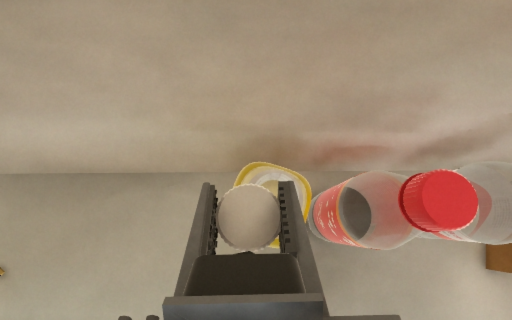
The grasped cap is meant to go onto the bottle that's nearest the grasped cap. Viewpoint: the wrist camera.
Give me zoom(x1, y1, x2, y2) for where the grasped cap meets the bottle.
zoom(180, 120, 340, 280)
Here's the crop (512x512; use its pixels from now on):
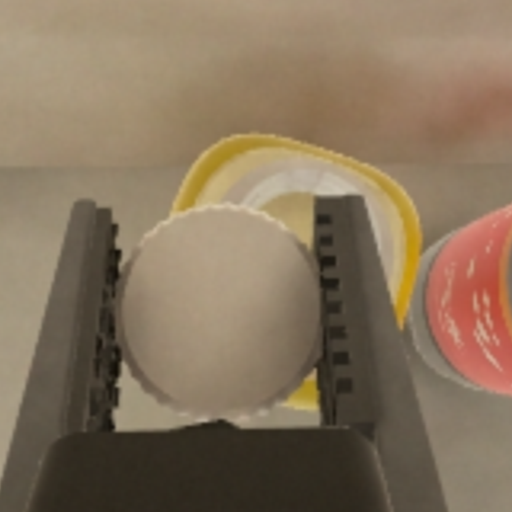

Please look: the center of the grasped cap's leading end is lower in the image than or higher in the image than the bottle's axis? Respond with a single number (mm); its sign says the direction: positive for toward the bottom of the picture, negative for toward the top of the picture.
13

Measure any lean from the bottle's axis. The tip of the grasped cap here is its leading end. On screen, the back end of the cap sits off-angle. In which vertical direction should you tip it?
Down

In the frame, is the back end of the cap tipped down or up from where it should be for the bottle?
up

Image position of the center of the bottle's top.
(306, 243)

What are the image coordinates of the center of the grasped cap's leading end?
(221, 320)

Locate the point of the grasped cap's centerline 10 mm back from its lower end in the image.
(221, 312)

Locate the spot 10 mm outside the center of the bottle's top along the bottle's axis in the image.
(311, 236)

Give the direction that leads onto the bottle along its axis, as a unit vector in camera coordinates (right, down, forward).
[-0.02, 0.22, 0.98]

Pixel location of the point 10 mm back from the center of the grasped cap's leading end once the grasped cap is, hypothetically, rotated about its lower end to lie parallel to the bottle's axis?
(221, 318)

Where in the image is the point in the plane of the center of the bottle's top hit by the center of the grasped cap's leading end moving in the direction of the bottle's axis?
(221, 322)
